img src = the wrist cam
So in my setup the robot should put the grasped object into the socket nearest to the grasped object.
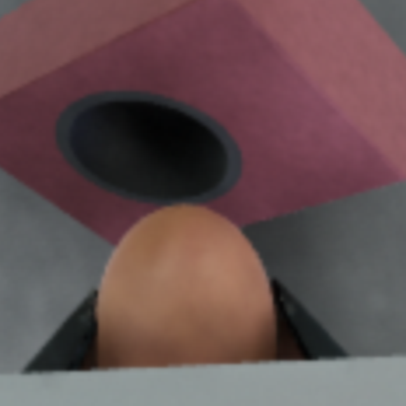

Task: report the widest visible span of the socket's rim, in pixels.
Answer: 164 px
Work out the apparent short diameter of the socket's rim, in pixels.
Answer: 92 px
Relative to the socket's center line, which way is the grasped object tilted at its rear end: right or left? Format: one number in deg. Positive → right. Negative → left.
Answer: +14
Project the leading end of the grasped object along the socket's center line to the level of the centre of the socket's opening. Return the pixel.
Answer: (193, 155)
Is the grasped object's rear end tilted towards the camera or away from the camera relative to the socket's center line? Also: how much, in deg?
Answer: Away, 11°
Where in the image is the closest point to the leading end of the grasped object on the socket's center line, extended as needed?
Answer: (134, 205)
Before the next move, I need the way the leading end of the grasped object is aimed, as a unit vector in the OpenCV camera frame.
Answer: [-0.05, -0.89, 0.46]
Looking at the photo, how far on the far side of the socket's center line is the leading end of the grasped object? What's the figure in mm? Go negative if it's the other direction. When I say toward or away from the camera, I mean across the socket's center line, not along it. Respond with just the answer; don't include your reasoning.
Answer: -3.8
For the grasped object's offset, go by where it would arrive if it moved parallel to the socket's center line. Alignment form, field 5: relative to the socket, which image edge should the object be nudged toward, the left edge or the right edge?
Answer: Left edge
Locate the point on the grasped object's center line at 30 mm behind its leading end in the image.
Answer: (186, 330)
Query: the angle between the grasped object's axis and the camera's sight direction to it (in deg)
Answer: 71°
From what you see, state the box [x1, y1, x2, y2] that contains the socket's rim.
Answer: [68, 100, 228, 198]
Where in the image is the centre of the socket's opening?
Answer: (148, 153)
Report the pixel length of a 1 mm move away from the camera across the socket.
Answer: 2.1
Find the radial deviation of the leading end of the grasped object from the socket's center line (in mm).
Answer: 12.5 mm
